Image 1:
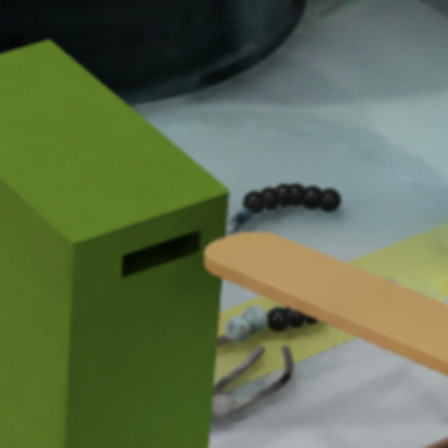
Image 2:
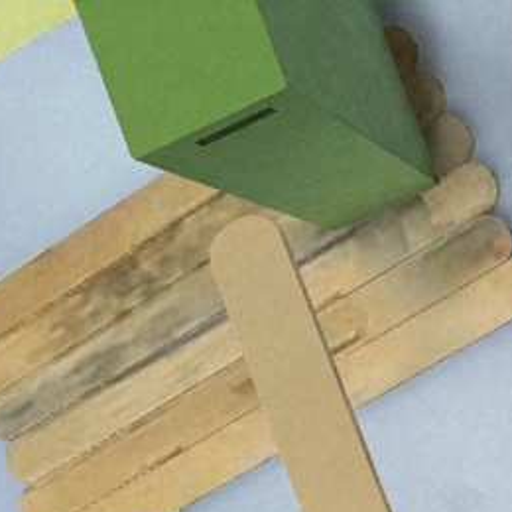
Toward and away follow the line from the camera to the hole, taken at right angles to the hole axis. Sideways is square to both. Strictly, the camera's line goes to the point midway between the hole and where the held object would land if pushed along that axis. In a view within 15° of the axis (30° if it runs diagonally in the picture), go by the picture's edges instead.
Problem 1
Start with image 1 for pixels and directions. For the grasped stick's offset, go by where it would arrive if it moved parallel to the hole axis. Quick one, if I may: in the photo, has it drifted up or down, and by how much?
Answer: Up, 5.4 mm

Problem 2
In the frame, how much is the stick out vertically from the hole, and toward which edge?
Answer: 5.4 mm, toward the top edge

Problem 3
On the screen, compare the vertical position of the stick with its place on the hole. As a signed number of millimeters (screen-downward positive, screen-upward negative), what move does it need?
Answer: +5.4 mm

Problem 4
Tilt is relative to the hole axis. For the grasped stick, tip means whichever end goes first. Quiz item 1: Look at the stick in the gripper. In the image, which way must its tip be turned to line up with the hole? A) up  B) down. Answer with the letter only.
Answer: A

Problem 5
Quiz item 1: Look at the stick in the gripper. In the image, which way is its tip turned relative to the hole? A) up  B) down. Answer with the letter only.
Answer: B

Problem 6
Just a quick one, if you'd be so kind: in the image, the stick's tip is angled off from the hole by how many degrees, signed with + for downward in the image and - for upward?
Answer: +11.8°

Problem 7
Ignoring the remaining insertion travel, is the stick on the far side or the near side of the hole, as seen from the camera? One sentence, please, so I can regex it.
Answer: It is on the near side.

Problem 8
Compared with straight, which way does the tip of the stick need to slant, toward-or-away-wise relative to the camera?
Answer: Toward the camera
